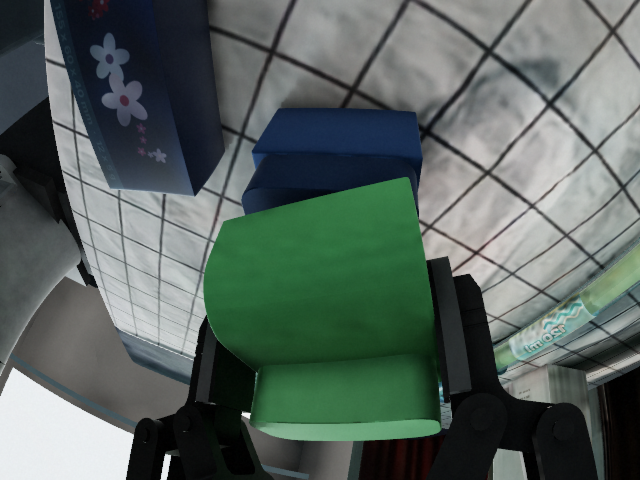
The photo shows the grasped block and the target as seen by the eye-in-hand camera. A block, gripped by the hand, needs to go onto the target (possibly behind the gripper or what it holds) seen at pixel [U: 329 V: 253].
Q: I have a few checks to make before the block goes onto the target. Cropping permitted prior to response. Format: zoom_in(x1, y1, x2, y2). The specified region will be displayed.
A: zoom_in(170, 120, 530, 480)
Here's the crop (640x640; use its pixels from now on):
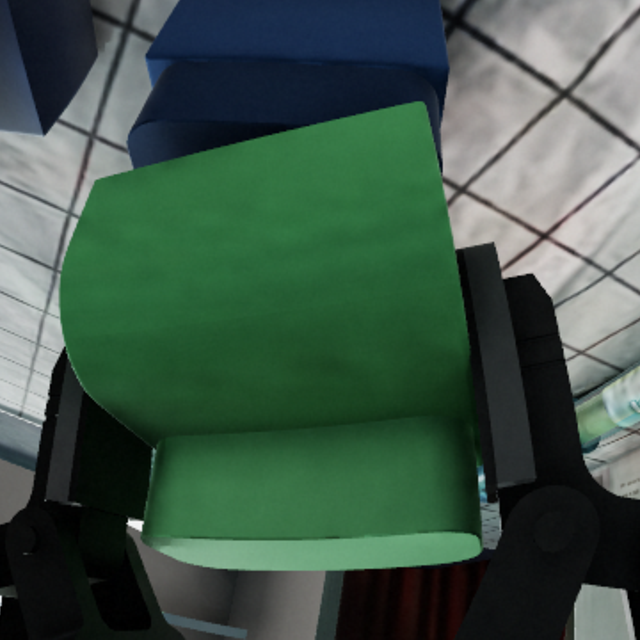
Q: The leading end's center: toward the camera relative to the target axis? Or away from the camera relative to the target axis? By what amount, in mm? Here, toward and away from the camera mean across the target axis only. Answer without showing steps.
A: 0 mm
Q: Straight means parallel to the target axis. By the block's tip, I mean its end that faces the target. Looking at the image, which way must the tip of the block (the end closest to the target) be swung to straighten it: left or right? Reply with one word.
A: right
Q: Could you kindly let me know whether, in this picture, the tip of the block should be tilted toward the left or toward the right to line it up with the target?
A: The tip should be tilted toward the right.
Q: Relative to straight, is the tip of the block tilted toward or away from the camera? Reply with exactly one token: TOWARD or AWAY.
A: AWAY
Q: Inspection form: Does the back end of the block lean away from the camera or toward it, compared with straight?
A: The back end leans 3° toward the camera.
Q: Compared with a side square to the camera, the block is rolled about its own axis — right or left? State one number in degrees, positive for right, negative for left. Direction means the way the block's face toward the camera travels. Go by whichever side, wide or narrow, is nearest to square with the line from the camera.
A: -20
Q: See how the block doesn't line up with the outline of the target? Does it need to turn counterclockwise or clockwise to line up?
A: clockwise
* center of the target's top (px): (284, 236)
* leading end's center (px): (299, 255)
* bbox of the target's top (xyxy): [115, 117, 451, 325]
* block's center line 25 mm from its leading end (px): (292, 361)
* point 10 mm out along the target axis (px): (276, 274)
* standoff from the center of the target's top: 4 mm
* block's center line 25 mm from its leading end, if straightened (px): (280, 363)
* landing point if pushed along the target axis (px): (302, 240)
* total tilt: 6°
